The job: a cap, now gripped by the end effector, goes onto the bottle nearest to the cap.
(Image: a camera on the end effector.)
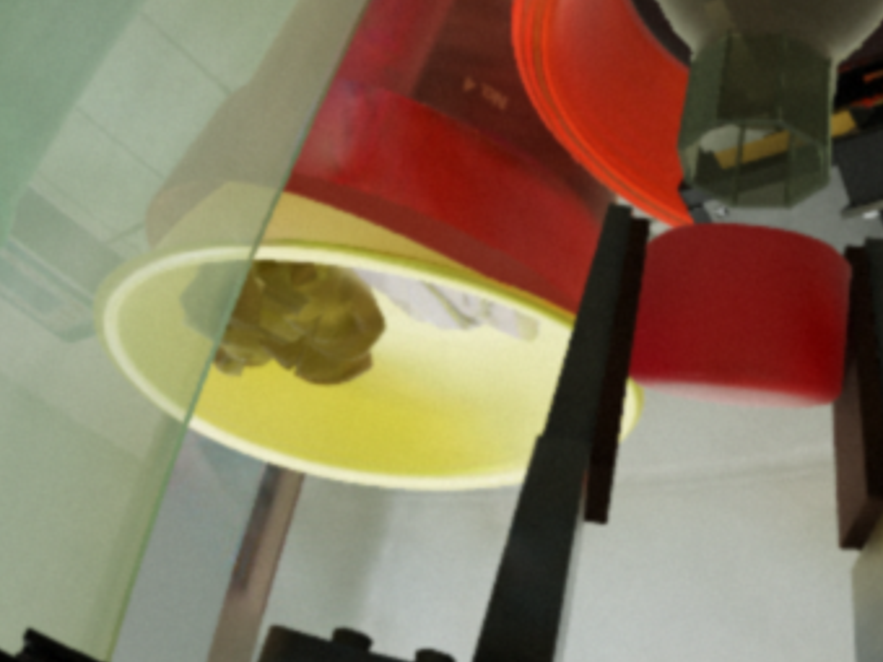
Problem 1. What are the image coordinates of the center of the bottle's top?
(753, 167)
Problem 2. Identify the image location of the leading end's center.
(748, 250)
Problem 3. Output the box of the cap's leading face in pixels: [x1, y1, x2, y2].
[649, 219, 848, 275]
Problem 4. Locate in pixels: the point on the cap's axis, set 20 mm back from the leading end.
(734, 378)
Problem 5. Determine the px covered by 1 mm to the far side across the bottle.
3.7
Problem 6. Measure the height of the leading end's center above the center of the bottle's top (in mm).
16 mm
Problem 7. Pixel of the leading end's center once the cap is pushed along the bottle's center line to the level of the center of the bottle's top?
(755, 169)
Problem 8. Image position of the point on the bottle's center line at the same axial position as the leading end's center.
(746, 247)
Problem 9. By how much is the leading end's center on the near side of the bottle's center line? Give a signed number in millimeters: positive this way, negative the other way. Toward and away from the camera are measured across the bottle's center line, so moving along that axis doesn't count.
-1
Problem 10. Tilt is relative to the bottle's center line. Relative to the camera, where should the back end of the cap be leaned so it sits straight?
Toward the camera
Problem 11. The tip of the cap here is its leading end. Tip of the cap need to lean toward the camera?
No
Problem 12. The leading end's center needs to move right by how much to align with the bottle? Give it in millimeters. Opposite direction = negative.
0
